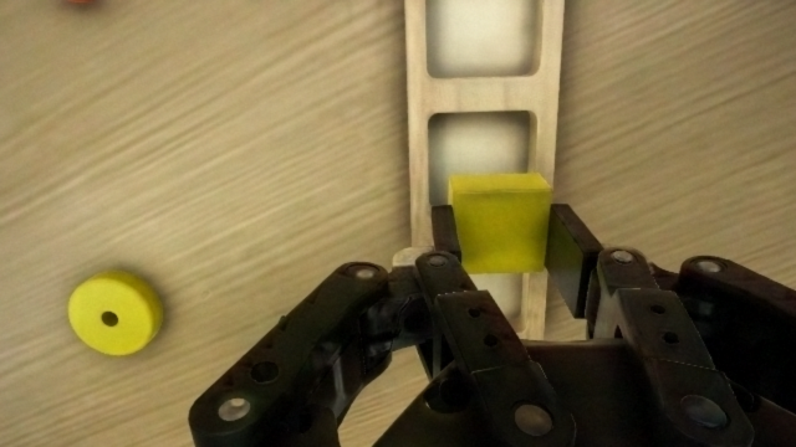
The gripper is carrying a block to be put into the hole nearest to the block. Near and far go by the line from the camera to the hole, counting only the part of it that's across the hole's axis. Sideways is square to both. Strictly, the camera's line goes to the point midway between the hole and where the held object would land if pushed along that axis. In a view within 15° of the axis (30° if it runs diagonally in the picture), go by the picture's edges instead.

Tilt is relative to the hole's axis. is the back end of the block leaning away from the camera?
yes
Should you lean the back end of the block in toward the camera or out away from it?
toward
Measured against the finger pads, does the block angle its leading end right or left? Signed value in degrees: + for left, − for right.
0
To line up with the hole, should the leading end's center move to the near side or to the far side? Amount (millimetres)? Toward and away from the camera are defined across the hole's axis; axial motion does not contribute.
near side, 15.0 mm
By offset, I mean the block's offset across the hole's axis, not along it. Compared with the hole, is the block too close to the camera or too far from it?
Too far
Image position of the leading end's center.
[491, 214]
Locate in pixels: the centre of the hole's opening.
[481, 165]
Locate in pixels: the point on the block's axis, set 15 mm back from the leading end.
[499, 231]
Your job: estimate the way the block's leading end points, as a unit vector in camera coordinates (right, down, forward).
[0.00, -0.40, 0.91]
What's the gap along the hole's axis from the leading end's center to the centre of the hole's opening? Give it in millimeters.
Unclear from nearly end-on: probably 2 to 22 mm. A look from the side would help.
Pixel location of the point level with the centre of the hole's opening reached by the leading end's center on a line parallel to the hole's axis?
[487, 206]
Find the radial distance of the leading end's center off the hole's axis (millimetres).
16.0 mm
